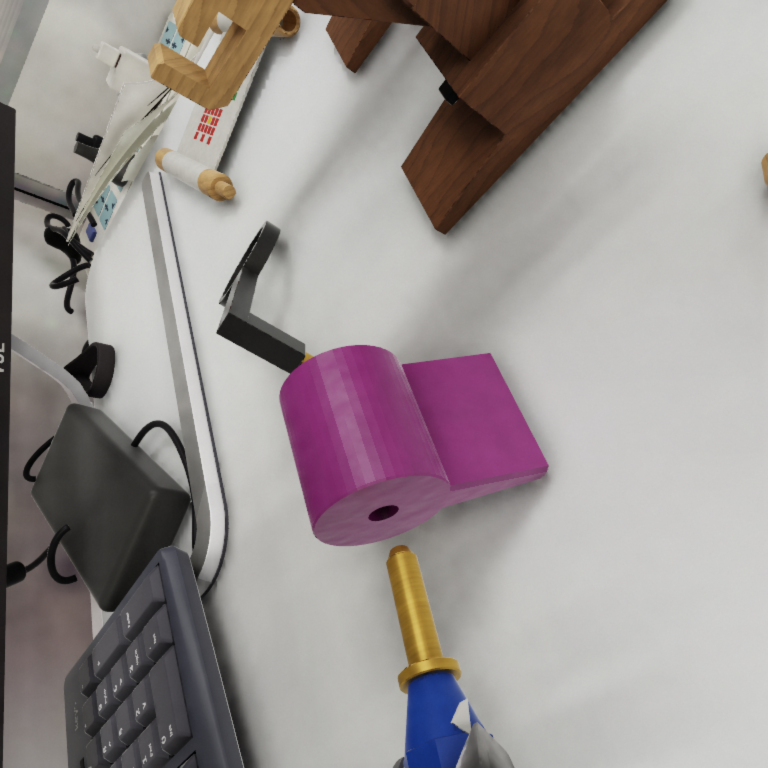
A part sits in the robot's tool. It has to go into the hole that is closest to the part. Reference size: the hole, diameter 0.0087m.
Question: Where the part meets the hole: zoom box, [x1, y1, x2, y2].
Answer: [300, 470, 540, 710]
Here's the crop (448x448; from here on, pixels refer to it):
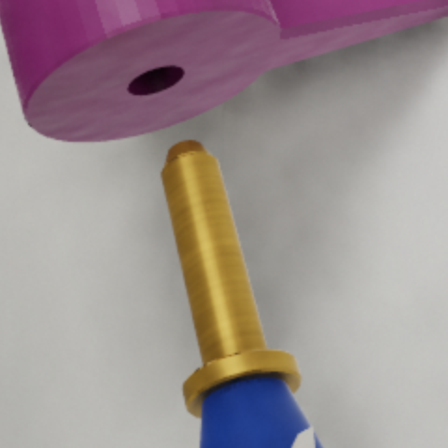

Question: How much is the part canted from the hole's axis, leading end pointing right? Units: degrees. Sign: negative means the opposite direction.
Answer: +4

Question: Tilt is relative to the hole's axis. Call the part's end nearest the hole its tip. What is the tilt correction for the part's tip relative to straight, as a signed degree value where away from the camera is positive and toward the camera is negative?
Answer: -10°

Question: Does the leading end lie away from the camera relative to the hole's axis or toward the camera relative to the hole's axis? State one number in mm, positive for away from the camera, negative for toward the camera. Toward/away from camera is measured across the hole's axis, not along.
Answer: -5

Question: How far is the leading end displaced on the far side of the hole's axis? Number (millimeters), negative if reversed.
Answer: -5

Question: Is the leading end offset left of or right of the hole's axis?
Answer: Right

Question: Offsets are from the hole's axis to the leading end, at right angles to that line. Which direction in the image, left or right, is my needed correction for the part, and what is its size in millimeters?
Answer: Left, 1 mm
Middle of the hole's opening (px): (156, 80)
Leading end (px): (184, 148)
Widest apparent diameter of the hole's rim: 60 px
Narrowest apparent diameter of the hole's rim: 23 px
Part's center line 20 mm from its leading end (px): (218, 289)
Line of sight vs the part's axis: 61 degrees
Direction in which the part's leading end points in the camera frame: [-0.20, -0.70, 0.69]
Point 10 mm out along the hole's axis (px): (177, 144)
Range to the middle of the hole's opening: 17.3 cm
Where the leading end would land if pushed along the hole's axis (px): (157, 66)
